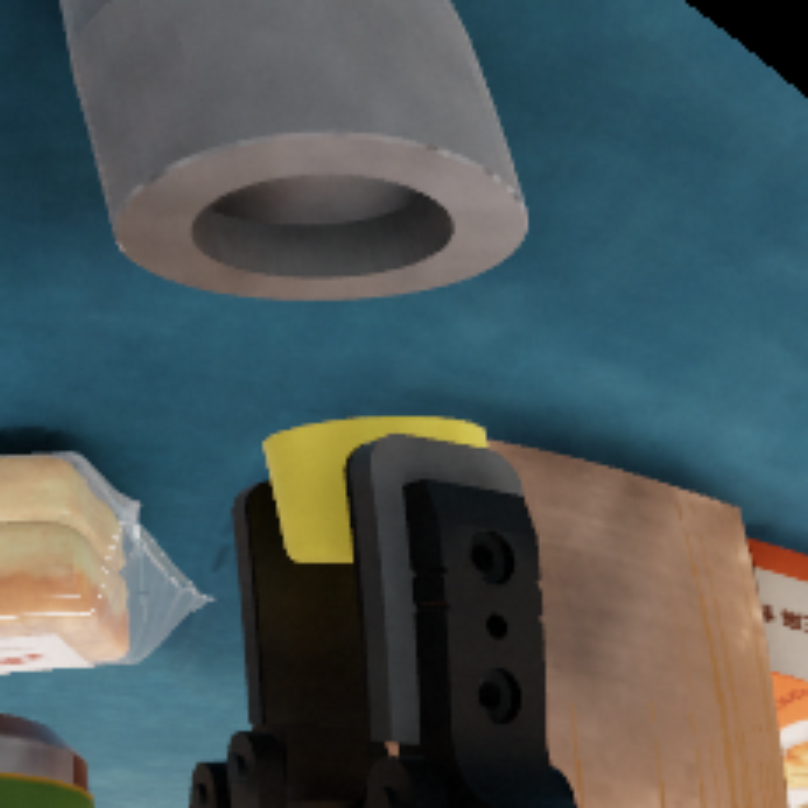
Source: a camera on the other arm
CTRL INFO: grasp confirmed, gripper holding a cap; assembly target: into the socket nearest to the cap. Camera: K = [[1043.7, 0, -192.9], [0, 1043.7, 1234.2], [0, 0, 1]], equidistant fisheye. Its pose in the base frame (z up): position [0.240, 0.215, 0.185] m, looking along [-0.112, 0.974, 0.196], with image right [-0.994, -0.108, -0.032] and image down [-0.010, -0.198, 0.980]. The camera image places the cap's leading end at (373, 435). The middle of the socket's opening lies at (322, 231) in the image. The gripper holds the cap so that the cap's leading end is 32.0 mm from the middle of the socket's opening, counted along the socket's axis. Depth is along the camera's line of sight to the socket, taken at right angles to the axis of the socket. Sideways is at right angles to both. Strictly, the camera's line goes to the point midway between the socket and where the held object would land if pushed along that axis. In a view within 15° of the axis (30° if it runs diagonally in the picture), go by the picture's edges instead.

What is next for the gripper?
Tilt the cap's back end 3 degrees to the left and 6 degrees nearer to the camera, pivoting on its leading end. Then guide it straight in.

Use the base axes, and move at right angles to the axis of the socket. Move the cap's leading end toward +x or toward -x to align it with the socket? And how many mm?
+x, 1.5 mm

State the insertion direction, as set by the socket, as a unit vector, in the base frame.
[0.19, -0.24, -0.95]

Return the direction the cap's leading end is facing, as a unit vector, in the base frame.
[0.29, -0.29, -0.91]
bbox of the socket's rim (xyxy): [190, 174, 453, 278]
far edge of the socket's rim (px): (334, 278)
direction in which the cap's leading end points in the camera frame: [-0.23, -0.84, -0.49]
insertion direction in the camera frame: [-0.14, -0.88, -0.45]
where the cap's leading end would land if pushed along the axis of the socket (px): (332, 233)
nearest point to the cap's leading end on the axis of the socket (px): (364, 434)
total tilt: 6 degrees
